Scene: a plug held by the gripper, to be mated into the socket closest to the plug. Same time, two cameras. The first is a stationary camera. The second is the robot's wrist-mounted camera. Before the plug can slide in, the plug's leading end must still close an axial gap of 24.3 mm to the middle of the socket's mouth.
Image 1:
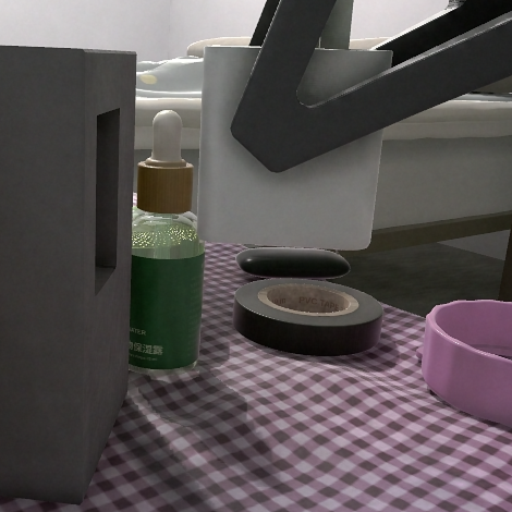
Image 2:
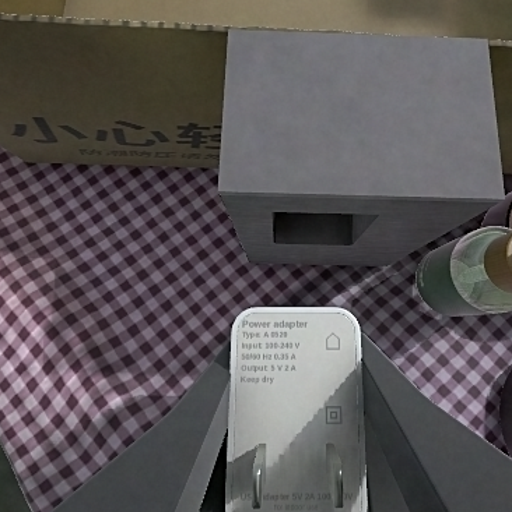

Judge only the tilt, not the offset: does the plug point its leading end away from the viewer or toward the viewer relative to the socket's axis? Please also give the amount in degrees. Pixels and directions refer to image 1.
0.9° toward
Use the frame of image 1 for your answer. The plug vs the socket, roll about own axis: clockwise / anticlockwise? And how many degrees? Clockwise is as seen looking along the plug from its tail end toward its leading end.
1.2° anticlockwise
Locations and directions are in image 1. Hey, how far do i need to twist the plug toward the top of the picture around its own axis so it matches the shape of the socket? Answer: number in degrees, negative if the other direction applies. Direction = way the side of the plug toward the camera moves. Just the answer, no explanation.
1.2
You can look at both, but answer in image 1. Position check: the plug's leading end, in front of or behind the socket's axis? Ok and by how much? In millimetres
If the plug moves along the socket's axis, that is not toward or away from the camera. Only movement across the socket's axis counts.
10.0 mm in front
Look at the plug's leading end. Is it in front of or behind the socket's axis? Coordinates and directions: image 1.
in front
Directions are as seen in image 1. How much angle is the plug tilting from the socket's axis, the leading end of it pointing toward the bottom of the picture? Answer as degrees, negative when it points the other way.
0.9
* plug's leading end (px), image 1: [202, 140]
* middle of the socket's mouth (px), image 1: [107, 199]
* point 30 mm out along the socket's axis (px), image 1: [222, 207]
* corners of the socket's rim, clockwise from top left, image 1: [96, 115], [119, 107], [116, 267], [94, 298]
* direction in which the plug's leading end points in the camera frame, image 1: [-0.99, -0.06, 0.10]
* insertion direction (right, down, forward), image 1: [-0.99, -0.08, 0.11]
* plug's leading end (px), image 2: [294, 312]
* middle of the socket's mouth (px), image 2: [318, 231]
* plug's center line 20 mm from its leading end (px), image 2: [294, 398]
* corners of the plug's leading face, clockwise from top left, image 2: [239, 307], [352, 307], [332, 315], [254, 315]
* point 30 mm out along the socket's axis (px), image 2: [318, 335]
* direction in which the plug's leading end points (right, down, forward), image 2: [0.00, -0.96, 0.28]
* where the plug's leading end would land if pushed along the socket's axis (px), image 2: [296, 217]
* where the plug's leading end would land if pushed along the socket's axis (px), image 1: [102, 135]
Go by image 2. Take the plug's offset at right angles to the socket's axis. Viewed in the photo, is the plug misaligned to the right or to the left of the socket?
Left
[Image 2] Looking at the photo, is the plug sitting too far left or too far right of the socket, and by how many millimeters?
Too far left, 6.3 mm
